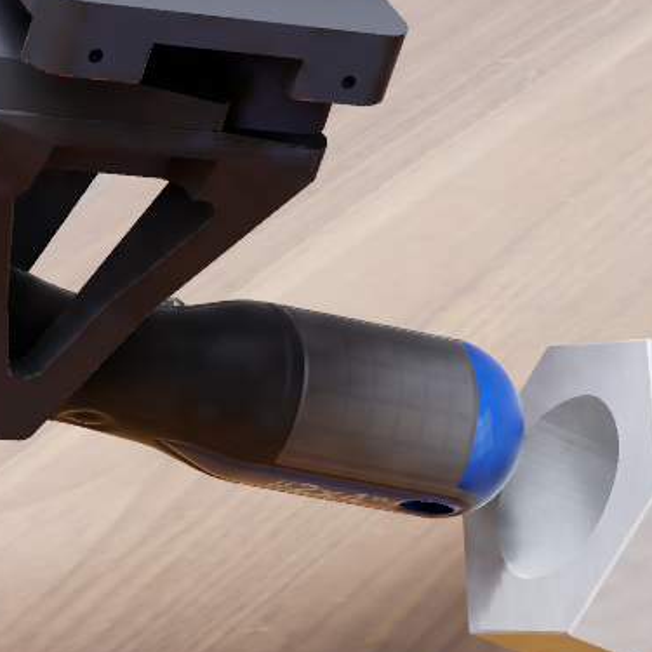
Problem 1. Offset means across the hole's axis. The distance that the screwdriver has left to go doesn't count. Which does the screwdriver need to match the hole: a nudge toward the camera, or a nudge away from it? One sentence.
It needs a nudge toward the camera.
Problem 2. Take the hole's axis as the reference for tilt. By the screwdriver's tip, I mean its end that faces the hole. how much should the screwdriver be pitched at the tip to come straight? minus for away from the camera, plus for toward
-2°
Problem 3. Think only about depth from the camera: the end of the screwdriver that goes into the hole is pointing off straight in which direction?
Toward the camera
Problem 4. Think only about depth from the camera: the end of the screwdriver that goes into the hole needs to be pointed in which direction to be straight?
Away from the camera
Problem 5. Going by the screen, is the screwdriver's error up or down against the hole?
The error is up on the screen.
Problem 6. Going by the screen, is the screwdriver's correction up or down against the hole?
The correction is down on the screen.
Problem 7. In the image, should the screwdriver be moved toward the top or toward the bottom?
Bottom
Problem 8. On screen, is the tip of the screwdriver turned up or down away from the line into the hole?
up
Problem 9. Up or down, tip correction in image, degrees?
Down 10°
